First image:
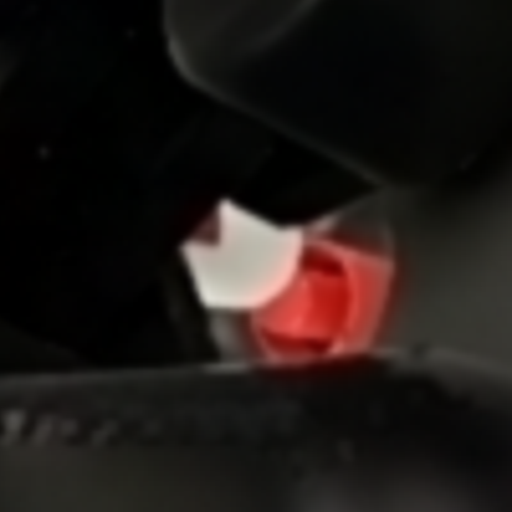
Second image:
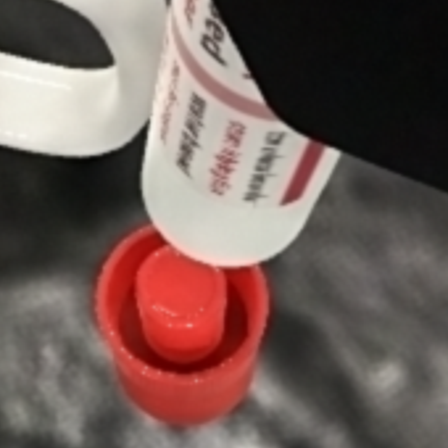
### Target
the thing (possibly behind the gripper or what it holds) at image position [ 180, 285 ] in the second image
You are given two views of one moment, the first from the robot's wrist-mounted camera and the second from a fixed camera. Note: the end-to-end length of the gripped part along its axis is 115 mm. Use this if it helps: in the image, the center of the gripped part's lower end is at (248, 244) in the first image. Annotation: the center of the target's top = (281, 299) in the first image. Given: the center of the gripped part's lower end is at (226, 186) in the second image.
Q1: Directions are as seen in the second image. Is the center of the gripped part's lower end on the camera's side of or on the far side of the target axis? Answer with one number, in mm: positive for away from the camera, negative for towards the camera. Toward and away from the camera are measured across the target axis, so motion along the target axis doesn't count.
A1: 6
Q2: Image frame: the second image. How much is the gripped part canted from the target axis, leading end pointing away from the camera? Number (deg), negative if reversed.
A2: 3
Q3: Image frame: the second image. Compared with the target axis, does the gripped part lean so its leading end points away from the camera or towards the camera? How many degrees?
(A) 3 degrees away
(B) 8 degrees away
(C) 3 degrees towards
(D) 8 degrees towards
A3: A
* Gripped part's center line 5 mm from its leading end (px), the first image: (226, 240)
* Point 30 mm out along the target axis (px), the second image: (174, 179)
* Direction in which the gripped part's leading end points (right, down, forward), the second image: [-0.01, 0.43, 0.90]
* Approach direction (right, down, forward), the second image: [0.09, 0.48, 0.87]
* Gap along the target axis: 14 mm
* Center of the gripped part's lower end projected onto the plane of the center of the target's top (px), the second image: (225, 235)
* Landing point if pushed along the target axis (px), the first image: (312, 258)
